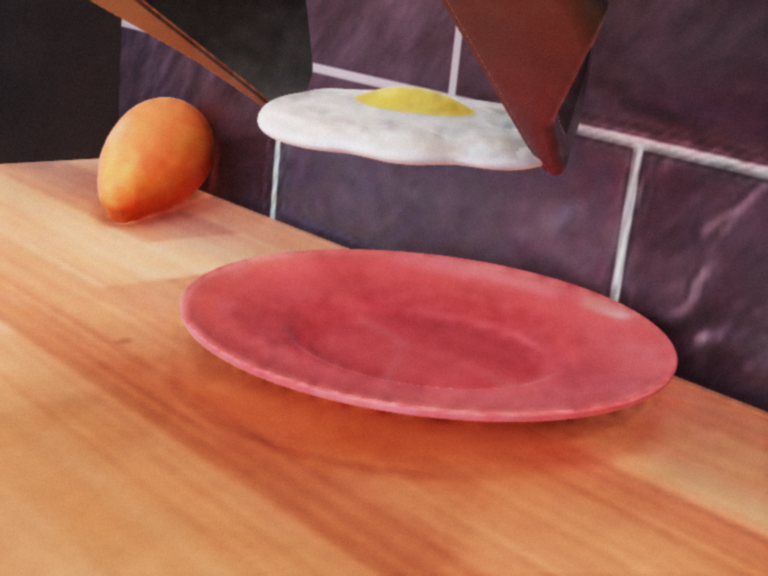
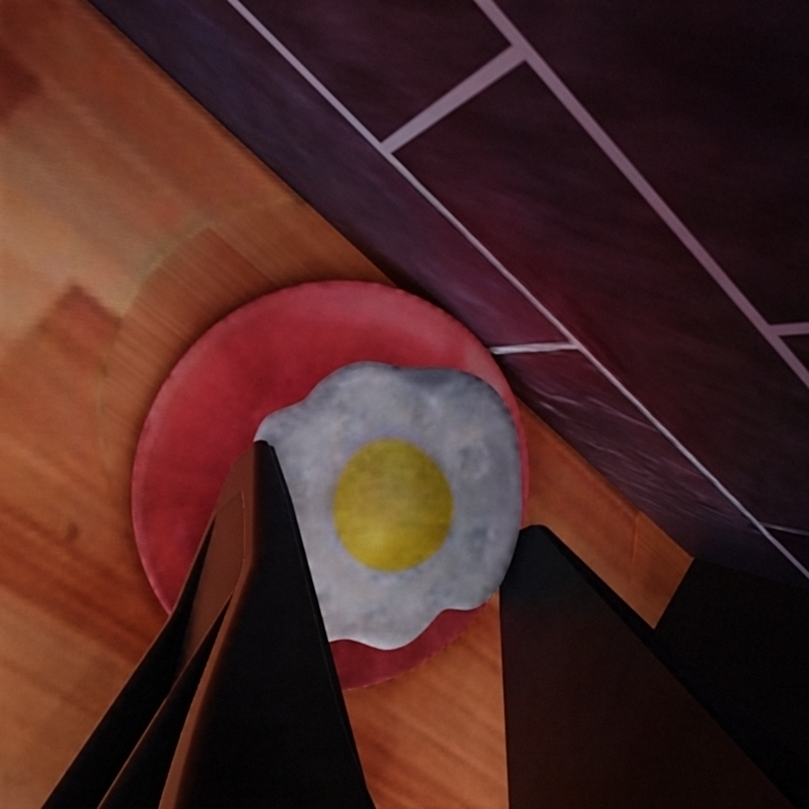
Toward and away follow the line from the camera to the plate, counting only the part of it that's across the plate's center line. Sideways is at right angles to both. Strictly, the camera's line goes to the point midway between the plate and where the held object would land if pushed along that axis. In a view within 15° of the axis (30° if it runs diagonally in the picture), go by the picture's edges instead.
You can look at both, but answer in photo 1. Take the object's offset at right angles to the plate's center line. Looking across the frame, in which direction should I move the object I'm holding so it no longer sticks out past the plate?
To the right.
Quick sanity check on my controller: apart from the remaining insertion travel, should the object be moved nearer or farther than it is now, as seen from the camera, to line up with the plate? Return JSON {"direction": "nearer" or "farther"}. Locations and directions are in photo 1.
{"direction": "nearer"}
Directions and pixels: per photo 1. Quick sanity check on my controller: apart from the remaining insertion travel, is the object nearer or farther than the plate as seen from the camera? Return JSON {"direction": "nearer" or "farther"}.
{"direction": "farther"}
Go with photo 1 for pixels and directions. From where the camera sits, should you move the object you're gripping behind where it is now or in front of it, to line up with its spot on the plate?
In front
